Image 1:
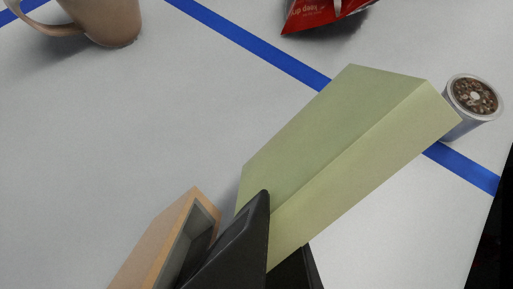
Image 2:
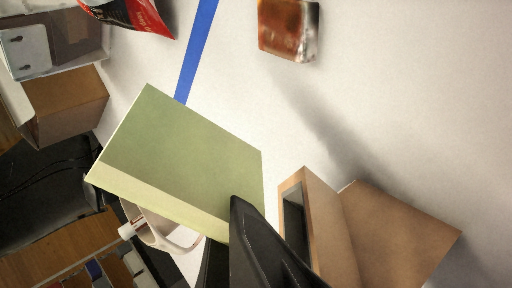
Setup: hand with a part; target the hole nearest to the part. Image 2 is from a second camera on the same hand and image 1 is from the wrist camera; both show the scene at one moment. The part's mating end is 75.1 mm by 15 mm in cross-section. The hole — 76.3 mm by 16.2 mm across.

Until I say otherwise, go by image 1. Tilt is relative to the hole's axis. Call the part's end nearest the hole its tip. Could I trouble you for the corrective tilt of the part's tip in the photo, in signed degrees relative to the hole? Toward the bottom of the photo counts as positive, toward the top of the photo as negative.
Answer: -2.8°

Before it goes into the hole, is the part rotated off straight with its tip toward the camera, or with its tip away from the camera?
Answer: It's rotated with its tip away from the camera.

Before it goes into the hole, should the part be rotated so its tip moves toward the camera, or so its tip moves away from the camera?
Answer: It should be rotated so its tip moves toward the camera.

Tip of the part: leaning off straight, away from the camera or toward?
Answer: Away

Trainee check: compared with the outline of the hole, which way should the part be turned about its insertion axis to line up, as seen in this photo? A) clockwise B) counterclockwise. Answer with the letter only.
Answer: A

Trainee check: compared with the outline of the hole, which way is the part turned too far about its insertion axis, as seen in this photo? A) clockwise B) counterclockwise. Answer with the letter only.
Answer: B

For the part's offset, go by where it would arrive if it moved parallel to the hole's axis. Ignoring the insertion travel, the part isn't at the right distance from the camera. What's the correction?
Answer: Bring it closer to the camera.
